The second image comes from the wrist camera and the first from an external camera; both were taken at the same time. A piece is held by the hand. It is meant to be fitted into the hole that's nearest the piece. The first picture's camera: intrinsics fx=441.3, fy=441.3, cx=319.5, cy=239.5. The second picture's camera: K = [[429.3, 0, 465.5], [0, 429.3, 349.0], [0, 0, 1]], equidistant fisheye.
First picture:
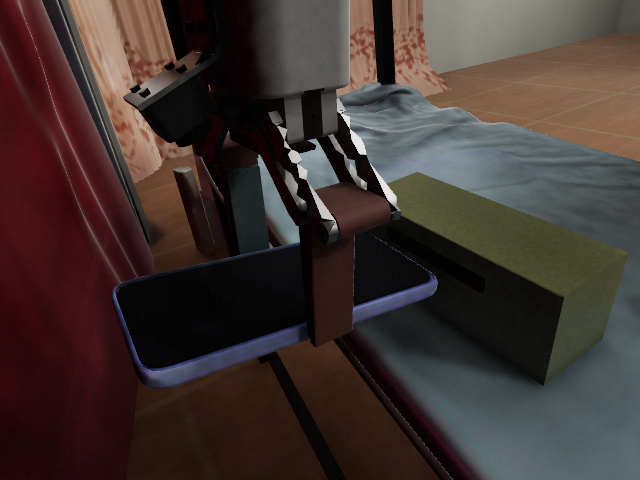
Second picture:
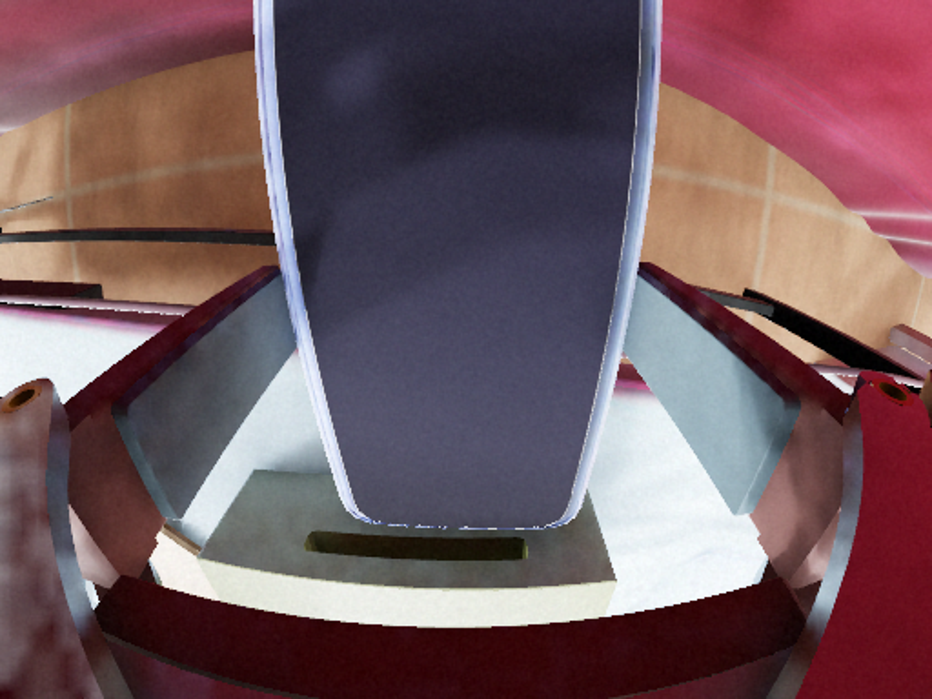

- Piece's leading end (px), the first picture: x=399, y=256
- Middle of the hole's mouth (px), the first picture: x=430, y=256
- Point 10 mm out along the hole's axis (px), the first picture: x=418, y=262
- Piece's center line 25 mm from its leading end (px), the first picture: x=367, y=265
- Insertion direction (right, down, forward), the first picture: [0.83, -0.36, 0.42]
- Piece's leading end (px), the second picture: x=460, y=521
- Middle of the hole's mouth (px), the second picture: x=412, y=547
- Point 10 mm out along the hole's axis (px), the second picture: x=410, y=528
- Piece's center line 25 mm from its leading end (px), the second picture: x=459, y=473
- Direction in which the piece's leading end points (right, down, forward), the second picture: [0.00, 0.85, 0.53]
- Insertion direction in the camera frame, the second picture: [0.02, 0.93, 0.37]
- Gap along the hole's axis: 9.8 mm
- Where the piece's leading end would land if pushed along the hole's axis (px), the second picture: x=461, y=540
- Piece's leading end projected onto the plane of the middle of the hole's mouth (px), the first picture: x=411, y=251
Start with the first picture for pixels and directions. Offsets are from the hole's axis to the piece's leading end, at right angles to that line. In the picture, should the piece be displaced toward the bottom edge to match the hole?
Yes
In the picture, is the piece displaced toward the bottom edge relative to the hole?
No
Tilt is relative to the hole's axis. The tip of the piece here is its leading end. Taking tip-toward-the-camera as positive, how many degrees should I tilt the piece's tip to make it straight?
7 degrees
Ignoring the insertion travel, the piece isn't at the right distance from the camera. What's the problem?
It's too far from the camera.
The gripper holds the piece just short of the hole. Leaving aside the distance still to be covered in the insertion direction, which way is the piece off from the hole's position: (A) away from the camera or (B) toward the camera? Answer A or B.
A
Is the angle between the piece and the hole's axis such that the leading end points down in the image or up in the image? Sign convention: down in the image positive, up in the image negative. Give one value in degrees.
8
